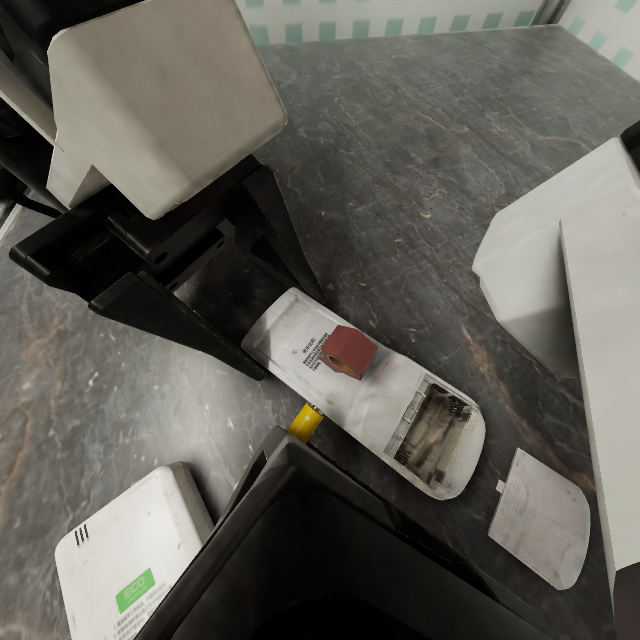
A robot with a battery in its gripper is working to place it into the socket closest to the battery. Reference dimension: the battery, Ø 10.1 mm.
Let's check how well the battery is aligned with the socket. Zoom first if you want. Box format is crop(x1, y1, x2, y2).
crop(250, 320, 380, 450)
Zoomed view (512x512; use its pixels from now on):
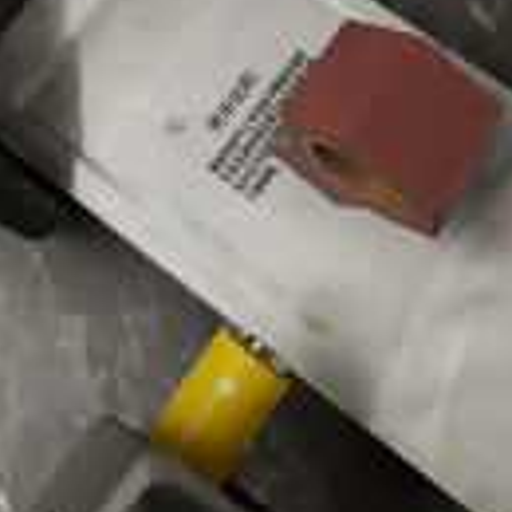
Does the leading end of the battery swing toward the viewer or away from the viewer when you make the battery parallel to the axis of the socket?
Away
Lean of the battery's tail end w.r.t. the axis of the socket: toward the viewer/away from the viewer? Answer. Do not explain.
Away
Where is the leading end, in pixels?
(264, 341)
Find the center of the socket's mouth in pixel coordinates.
(356, 177)
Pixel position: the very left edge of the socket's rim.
(311, 145)
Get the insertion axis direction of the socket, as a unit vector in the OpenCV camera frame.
[0.59, -0.74, 0.32]
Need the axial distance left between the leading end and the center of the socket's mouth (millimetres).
21.4 mm
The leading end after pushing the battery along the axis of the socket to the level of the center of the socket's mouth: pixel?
(366, 193)
